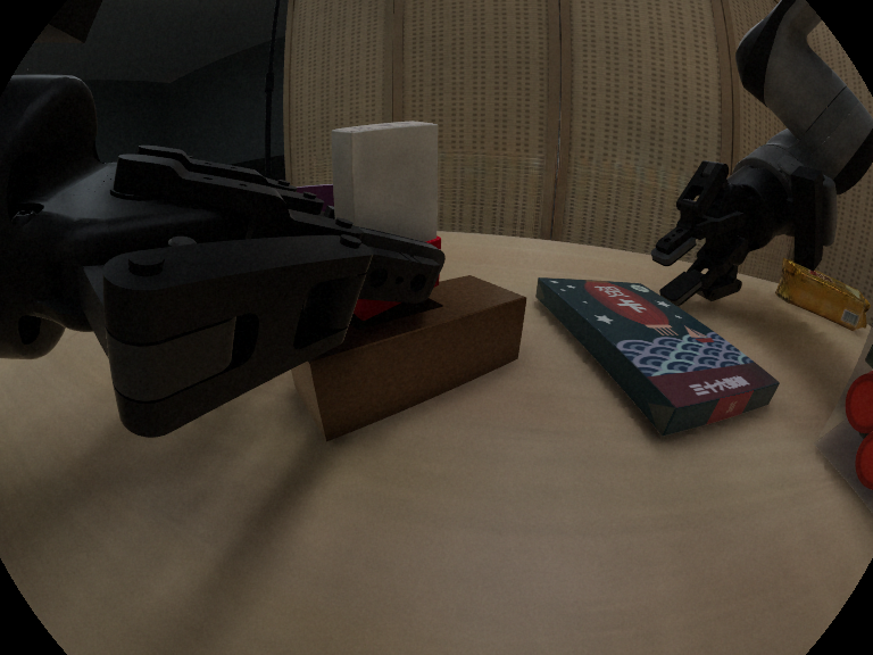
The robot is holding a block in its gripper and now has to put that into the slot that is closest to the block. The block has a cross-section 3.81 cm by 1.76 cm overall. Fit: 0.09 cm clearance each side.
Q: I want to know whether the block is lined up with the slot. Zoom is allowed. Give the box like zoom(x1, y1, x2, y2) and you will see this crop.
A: zoom(230, 100, 540, 410)
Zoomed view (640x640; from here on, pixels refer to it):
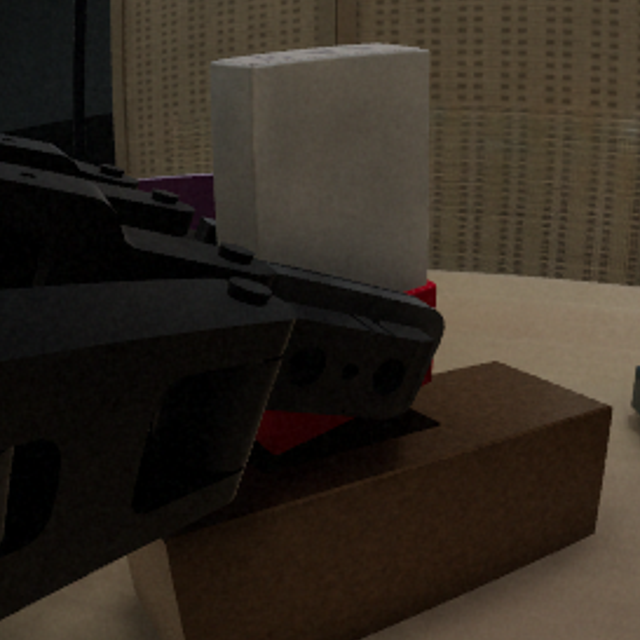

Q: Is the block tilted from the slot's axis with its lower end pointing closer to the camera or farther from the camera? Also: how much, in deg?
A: Farther, 14 deg

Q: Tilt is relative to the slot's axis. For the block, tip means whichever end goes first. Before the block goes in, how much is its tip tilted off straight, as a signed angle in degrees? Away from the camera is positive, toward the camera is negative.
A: +14°

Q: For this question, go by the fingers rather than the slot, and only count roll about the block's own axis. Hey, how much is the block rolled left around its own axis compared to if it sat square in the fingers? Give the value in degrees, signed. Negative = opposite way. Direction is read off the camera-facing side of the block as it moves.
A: -7

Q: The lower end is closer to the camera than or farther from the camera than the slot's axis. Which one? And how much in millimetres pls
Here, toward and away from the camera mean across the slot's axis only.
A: Farther, 1.1 mm

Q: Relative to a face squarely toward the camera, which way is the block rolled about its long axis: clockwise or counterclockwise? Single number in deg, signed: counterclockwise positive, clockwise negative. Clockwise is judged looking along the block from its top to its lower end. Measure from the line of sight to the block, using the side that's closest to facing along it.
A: 35

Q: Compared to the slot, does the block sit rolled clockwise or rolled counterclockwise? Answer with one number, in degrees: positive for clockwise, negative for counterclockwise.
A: -6
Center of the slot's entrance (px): (333, 431)
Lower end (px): (331, 396)
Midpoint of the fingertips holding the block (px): (352, 328)
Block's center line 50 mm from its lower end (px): (324, 142)
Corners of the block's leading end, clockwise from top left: (225, 413), (378, 347), (433, 381), (274, 457)
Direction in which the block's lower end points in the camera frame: [-0.04, 0.77, 0.64]
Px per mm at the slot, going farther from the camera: 2.0
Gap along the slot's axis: 6.9 mm
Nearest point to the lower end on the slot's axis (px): (332, 398)
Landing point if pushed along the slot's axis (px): (332, 428)
